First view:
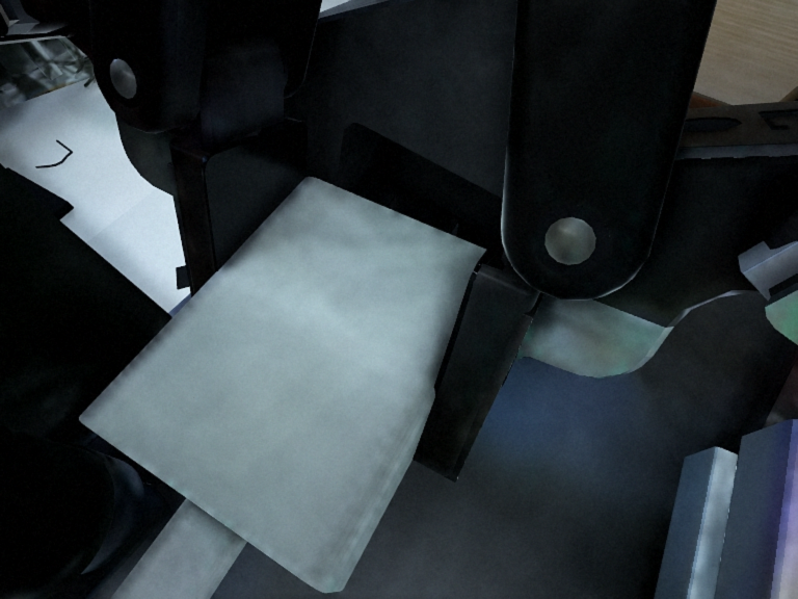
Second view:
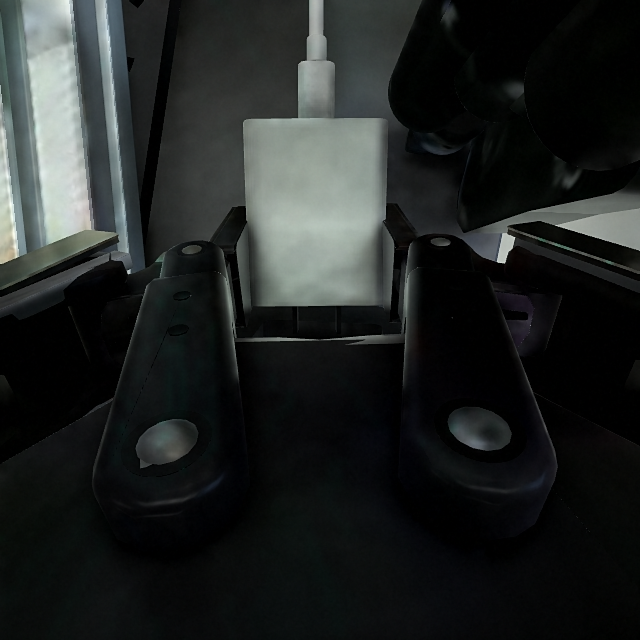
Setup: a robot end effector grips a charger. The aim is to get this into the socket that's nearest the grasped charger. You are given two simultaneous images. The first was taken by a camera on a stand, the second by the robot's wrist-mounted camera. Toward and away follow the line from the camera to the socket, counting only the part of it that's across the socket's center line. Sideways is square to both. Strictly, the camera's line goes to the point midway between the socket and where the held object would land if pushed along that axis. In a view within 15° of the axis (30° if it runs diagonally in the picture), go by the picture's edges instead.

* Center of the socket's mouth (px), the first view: [423, 214]
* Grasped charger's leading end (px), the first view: [422, 216]
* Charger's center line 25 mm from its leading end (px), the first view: [348, 321]
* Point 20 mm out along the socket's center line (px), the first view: [366, 278]
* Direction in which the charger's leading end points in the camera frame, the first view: [0.49, -0.74, 0.45]
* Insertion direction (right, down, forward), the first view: [0.49, -0.62, 0.62]
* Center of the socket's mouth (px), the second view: [318, 334]
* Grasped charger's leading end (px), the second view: [317, 332]
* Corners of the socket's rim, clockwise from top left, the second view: [265, 319], [382, 324], [383, 354], [244, 347]
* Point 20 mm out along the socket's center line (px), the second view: [317, 269]
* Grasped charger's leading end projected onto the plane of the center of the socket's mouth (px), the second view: [317, 335]
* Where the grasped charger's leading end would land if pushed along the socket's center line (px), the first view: [425, 214]

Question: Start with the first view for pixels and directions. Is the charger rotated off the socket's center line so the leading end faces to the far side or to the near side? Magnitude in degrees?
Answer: 11 degrees to the near side

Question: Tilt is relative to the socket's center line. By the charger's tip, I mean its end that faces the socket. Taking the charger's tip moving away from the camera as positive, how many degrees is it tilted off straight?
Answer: -11°

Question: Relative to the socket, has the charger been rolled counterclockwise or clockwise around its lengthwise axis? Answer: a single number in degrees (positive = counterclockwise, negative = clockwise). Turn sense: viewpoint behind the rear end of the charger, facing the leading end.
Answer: 8

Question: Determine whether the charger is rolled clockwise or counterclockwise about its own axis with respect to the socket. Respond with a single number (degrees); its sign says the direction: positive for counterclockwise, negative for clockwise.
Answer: 8
